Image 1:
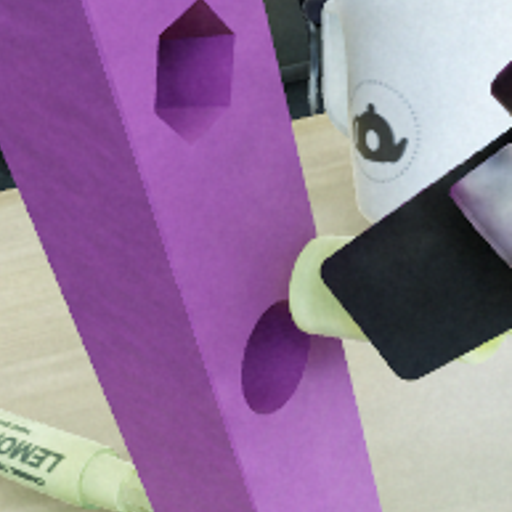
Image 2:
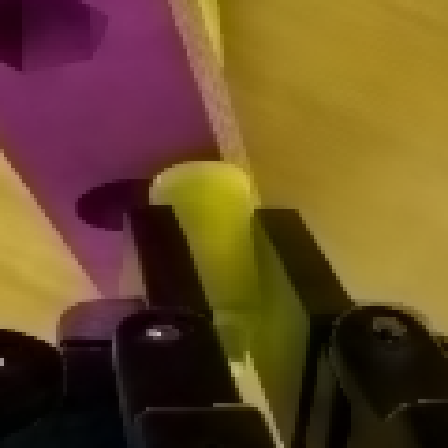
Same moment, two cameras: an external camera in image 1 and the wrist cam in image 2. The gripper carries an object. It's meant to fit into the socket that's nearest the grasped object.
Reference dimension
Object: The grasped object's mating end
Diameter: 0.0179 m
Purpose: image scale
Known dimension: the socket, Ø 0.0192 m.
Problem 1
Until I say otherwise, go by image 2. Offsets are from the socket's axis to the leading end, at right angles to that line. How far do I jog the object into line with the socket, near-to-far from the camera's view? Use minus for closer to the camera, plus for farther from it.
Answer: +8 mm

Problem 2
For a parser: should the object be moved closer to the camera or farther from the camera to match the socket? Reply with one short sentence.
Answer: It should be moved farther from the camera.

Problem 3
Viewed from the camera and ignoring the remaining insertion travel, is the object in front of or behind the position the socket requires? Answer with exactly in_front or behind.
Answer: in_front

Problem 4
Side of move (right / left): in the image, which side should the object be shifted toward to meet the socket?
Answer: Left

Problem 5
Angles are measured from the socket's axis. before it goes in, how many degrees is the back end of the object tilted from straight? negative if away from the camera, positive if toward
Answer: +3°

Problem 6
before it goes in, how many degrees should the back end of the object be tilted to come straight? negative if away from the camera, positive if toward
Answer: -3°

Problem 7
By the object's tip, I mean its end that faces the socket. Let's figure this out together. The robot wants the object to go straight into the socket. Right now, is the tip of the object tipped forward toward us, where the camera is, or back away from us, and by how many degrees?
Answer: Back away from us, 3 degrees.
